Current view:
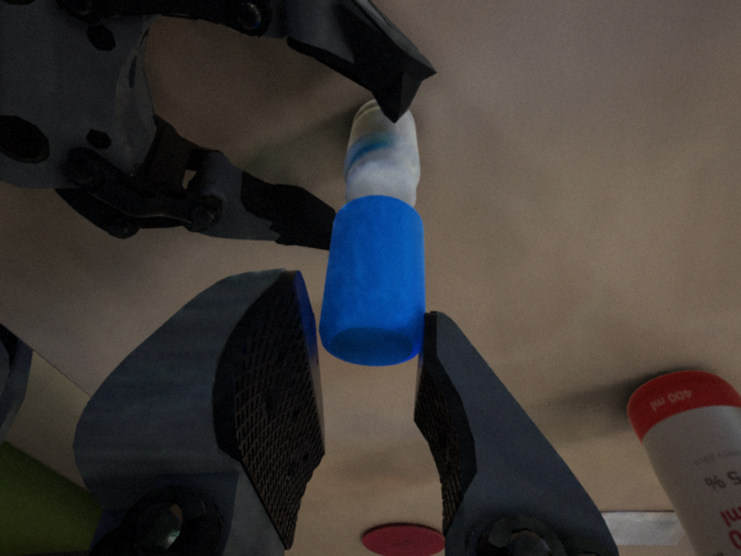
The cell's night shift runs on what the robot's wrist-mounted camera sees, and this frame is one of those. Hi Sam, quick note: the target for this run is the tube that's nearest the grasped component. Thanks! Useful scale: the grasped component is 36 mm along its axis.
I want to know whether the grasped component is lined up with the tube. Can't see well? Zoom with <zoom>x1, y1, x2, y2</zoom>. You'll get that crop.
<zoom>210, 120, 550, 460</zoom>
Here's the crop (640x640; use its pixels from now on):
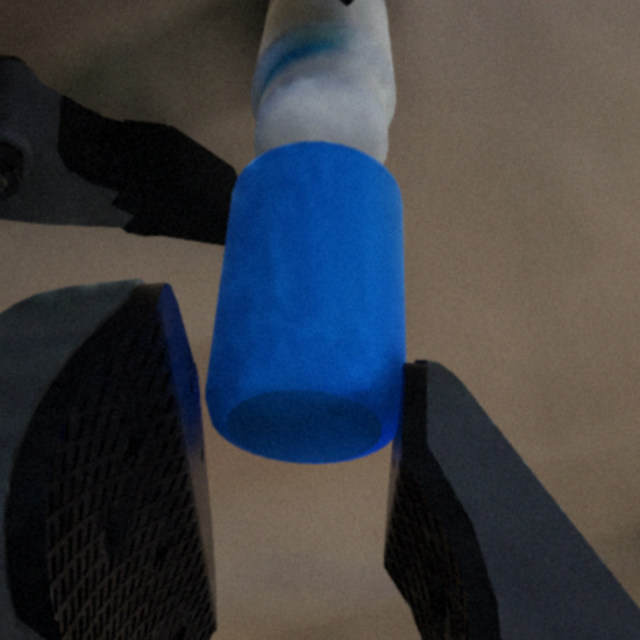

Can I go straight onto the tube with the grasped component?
No. Tilt the grasped component's tail end 14° towards the camera, pivoting on its leading end. Then push it straight on.
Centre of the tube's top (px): [320, 147]
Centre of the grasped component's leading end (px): [316, 205]
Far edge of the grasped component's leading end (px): [314, 260]
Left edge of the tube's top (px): [252, 144]
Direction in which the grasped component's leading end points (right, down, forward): [0.05, -0.80, 0.60]

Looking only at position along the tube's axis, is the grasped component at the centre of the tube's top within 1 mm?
No
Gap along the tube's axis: 16.8 mm
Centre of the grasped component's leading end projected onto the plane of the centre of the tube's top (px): [319, 149]
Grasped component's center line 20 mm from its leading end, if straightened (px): [312, 291]
